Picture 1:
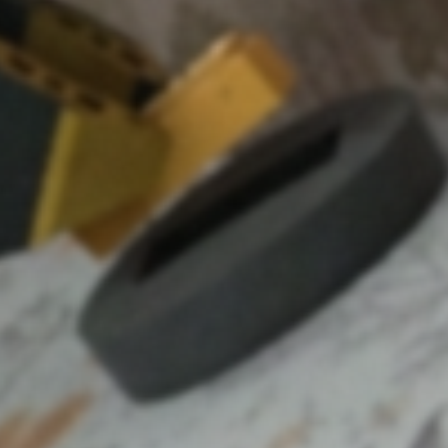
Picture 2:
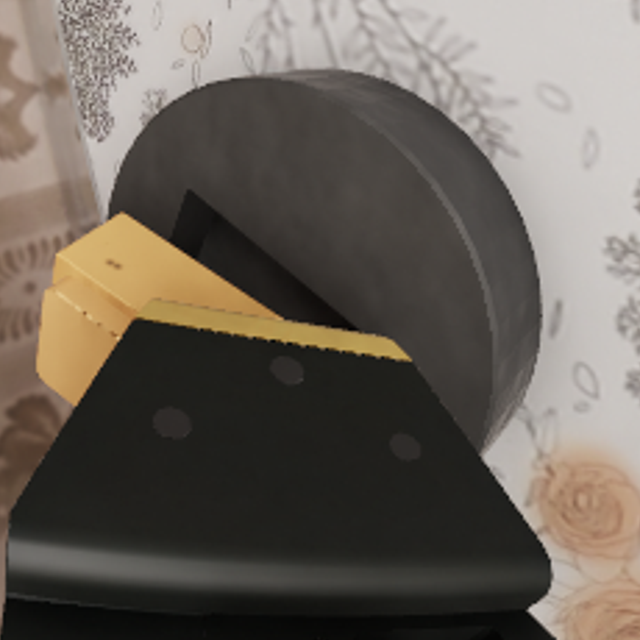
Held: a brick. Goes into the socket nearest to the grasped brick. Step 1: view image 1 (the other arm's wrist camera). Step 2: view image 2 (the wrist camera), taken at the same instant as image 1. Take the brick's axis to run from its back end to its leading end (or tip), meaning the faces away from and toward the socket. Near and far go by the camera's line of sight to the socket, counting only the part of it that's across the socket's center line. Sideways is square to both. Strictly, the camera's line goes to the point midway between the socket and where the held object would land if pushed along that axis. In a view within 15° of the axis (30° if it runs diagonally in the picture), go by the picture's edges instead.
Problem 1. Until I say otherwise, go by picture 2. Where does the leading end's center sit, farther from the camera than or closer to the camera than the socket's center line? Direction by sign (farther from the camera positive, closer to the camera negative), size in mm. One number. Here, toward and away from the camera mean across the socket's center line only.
-5

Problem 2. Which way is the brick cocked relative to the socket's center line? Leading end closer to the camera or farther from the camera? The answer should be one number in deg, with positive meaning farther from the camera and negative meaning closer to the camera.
0
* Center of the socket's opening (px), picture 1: x=237, y=201
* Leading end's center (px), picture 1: x=197, y=167
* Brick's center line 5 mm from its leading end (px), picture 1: x=187, y=155
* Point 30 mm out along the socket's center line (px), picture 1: x=189, y=123
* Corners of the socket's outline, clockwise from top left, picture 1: x=149, y=244, x=343, y=122, x=336, y=158, x=133, y=289
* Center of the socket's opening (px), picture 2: x=264, y=327
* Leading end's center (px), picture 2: x=229, y=351
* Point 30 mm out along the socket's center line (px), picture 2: x=170, y=379
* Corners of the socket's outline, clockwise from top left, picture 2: x=188, y=187, x=408, y=371, x=341, y=466, x=152, y=291
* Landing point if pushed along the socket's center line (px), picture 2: x=281, y=322
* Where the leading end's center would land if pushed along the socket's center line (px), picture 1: x=226, y=213

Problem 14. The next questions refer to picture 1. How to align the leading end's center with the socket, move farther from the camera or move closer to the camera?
Farther

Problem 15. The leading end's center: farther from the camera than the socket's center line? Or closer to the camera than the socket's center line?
Closer
